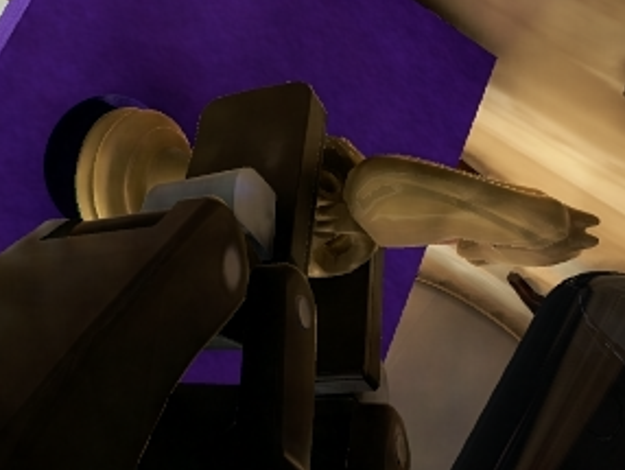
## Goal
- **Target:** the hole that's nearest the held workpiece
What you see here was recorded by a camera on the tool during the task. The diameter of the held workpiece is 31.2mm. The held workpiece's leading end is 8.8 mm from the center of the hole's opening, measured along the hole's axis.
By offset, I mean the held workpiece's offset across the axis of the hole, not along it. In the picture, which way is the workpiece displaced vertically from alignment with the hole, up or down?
Down

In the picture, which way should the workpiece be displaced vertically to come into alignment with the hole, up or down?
Up

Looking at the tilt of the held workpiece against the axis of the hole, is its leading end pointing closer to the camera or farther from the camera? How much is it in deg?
26 deg closer

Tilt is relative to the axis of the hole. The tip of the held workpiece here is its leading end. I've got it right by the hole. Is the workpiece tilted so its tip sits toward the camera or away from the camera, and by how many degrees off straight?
Tip toward the camera, 26°

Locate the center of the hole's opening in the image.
[111, 165]

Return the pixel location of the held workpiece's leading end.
[124, 179]

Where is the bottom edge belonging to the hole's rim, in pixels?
[103, 237]

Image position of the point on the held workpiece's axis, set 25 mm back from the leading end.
[218, 189]

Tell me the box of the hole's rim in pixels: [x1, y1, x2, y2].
[43, 94, 175, 237]

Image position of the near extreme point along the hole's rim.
[44, 156]

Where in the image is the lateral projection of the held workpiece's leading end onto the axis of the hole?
[125, 166]
